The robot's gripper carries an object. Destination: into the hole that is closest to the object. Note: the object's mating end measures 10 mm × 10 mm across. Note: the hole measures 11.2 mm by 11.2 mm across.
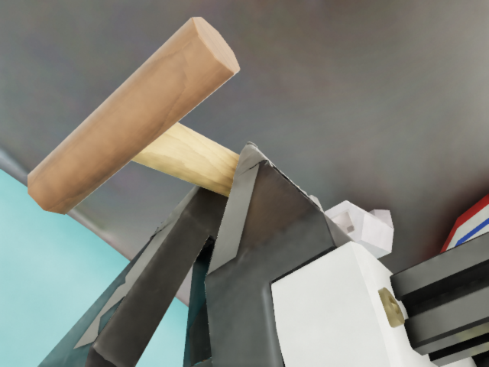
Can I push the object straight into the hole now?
Not yet. Tilt the object's back end 5.1° away from the camera, pivoting on its leading end. Turn it 2.9° clockwise, as seen from its back end. Shift the object 4.1 mm away from the camera. Then slide it straight in.
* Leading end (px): [315, 213]
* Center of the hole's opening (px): [342, 225]
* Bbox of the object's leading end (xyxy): [304, 201, 327, 226]
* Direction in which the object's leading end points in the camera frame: [0.58, 0.26, 0.77]
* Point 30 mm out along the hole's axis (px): [312, 211]
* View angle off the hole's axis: 29.8°
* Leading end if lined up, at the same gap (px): [309, 210]
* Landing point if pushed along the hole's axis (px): [348, 228]
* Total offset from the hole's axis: 4.1 mm
